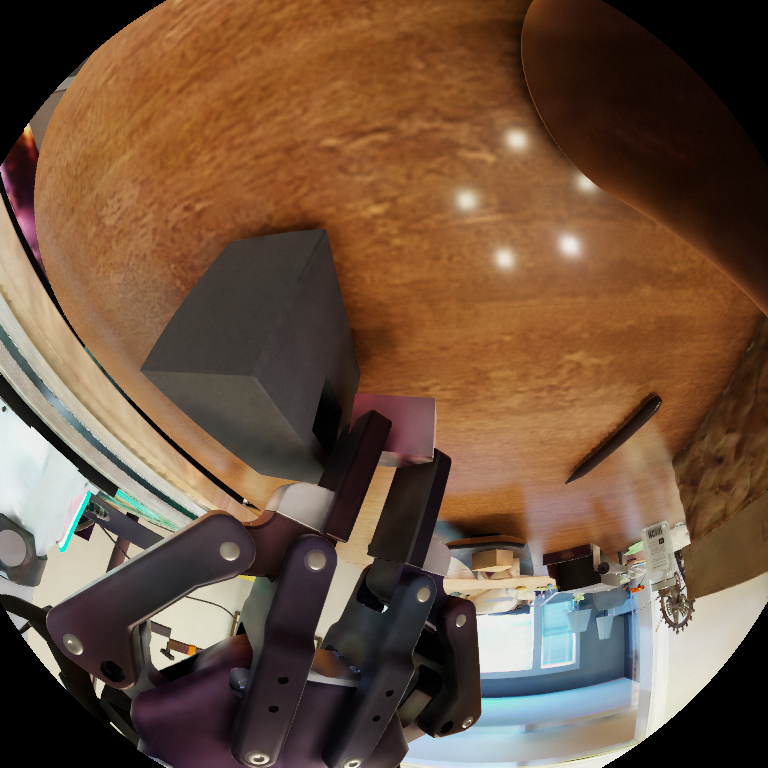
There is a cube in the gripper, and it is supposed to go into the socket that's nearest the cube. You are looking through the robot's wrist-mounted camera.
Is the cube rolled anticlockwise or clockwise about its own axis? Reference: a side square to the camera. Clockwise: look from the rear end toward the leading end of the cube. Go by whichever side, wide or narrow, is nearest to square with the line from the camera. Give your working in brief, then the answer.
Across its leading end, its midline runs from (354, 456) to (361, 407)
Square to the camera, that would run from (356, 457) to (360, 405)
So it's rolled about 19° clockwise
=> clockwise
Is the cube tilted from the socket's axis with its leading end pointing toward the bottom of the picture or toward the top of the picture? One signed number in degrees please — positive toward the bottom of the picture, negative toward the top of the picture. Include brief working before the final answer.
Leading end at (358, 431)
20 mm back along its center line: (416, 435)
If it were straight, that would be at (416, 435)
The difference has a component of 0.5 px toward the top of the picture
At about 2.96 px/mm, that's 0.5 / 2.96 = 0.2 mm
Its rear end leans asin(0.2 / 20) = 1° that way, so its leading end points toward the bottom of the picture
=> +1
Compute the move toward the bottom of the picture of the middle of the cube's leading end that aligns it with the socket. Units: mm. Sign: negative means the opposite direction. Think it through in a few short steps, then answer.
Leading end at (358, 431), socket at (329, 419)
Gap along the axis ≈ 8.3 mm
Pushed straight in, it lands at (335, 429)
Its miss has a component of 8.9 px toward the bottom of the picture
Scale that way ≈ 2.94 px/mm
Offset = 8.9 / 2.94 = 3.0 mm
=> -3.0
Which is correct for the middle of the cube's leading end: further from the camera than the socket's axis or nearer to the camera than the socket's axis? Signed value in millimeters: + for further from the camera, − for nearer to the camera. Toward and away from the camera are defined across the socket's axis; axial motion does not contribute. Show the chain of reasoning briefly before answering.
Leading end at (358, 431), socket at (329, 419)
Gap along the axis ≈ 8.3 mm
Pushed straight in, it lands at (335, 429)
Its miss has a component of 6.7 px further from the camera
Scale that way ≈ 0.86 px/mm
Offset = 6.7 / 0.86 = 7.8 mm
=> +7.8
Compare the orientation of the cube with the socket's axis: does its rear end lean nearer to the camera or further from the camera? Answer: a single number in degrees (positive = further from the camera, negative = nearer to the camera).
-1
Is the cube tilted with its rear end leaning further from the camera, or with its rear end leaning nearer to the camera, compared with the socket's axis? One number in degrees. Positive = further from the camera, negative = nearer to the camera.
-1
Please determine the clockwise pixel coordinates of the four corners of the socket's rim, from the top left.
(326, 373), (342, 411), (331, 460), (311, 430)
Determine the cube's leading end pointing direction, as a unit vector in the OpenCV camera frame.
[-0.99, -0.04, 0.16]
